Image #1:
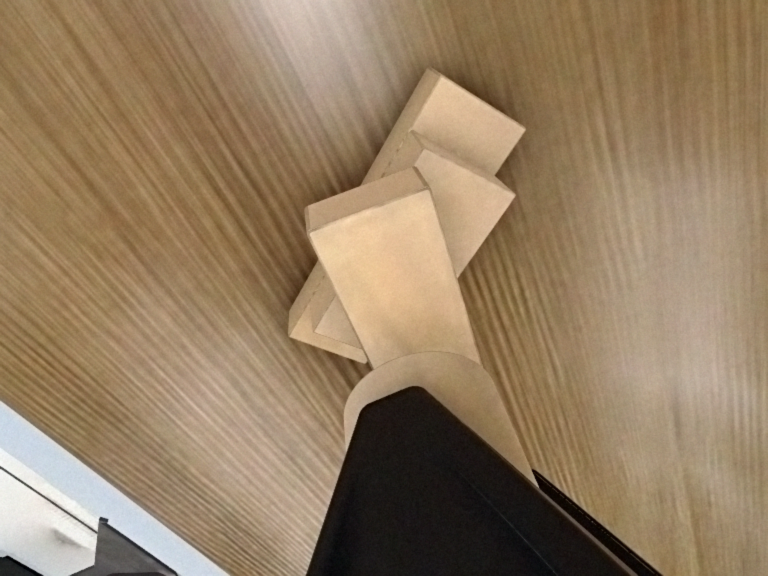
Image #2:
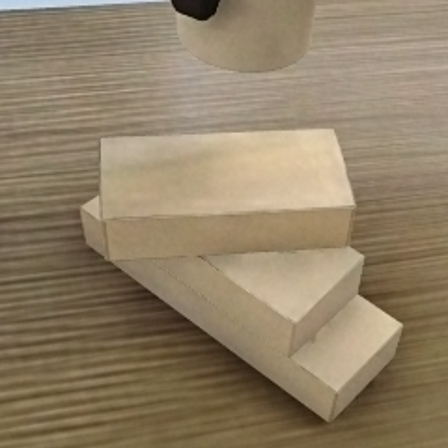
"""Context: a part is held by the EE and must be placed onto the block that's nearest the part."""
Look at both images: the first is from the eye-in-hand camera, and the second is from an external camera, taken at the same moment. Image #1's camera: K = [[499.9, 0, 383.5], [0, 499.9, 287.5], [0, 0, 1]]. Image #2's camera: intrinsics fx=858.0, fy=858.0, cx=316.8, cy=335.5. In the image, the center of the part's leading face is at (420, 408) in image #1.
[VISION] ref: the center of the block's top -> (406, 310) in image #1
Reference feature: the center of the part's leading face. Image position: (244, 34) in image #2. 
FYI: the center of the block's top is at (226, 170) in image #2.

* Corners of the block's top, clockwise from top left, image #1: (306, 230), (432, 184), (484, 373), (386, 407)
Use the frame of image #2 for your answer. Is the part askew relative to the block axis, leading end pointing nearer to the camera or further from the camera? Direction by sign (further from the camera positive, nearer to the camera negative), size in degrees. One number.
-2
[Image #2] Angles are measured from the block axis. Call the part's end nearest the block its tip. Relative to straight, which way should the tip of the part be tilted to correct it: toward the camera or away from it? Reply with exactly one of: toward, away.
away
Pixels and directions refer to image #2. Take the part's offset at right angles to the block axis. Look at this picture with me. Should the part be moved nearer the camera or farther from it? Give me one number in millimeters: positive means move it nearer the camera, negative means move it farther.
+4.1 mm
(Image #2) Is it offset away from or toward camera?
Away
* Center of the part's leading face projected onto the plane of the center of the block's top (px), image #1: (389, 305)
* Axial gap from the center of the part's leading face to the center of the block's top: 35.5 mm
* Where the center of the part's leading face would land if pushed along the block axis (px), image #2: (239, 160)
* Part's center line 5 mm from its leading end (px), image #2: (245, 12)
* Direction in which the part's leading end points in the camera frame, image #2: [-0.10, 0.63, 0.77]
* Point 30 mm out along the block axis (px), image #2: (229, 66)
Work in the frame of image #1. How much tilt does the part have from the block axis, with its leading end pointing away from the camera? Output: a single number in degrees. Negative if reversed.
0
